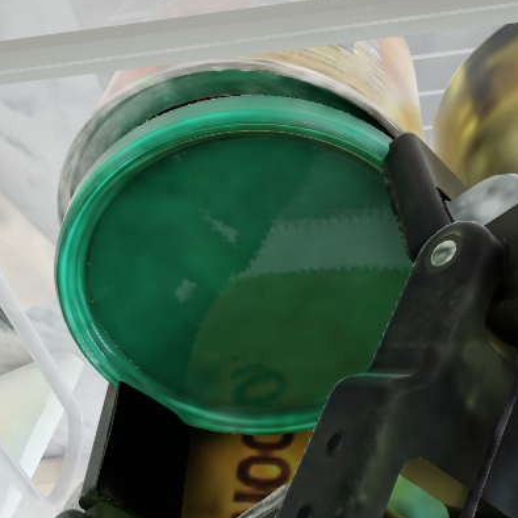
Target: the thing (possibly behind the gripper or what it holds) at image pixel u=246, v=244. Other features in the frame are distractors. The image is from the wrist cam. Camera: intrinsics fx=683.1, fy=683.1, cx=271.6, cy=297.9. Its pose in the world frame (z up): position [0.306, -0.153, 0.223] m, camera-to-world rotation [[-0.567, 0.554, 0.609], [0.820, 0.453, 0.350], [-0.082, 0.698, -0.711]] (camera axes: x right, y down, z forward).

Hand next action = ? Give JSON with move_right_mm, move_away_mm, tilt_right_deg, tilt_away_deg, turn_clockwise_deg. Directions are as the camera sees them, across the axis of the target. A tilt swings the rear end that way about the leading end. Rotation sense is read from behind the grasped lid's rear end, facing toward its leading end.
{"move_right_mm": -3.9, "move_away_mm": -4.3, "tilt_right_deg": -4, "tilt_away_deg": 7, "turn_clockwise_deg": 0}

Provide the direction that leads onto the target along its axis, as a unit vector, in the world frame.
[0.00, 0.00, -1.00]

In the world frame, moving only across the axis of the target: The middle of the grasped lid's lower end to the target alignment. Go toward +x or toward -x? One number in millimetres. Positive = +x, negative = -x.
-2.1

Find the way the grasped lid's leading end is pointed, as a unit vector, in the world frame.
[0.14, -0.01, -0.99]
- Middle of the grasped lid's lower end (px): (258, 283)
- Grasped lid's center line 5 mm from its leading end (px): (258, 297)
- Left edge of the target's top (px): (55, 214)
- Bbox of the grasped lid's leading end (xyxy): [61, 94, 455, 415]
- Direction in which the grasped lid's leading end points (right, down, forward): [-0.01, -0.62, 0.79]
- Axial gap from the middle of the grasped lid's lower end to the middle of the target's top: 7.3 mm
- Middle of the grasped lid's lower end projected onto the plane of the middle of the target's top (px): (261, 261)
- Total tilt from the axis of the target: 8.0°
